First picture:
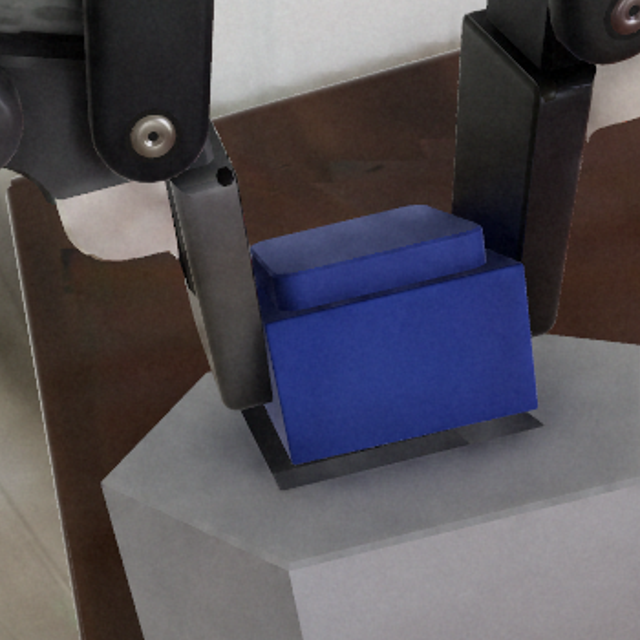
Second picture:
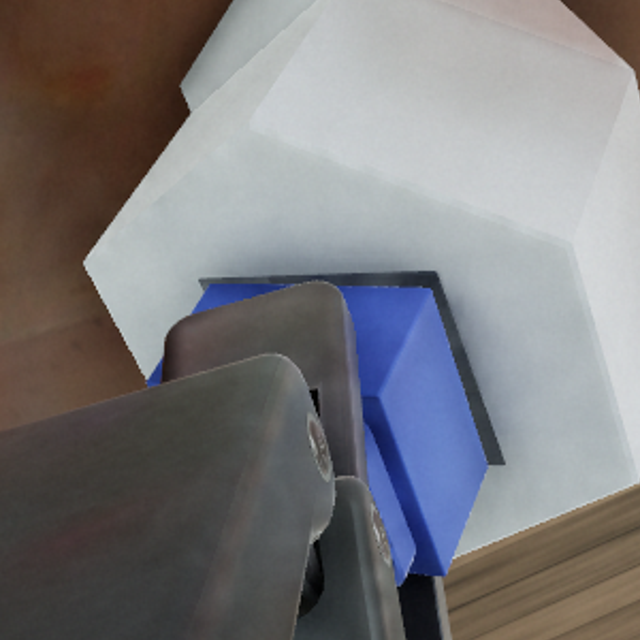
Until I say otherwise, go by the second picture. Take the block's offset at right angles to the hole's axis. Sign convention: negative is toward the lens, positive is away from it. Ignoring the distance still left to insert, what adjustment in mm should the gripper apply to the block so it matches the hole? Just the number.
1.7

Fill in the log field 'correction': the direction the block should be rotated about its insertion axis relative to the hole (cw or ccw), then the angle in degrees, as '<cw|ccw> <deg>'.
ccw 2

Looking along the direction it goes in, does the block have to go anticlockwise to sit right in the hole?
Yes
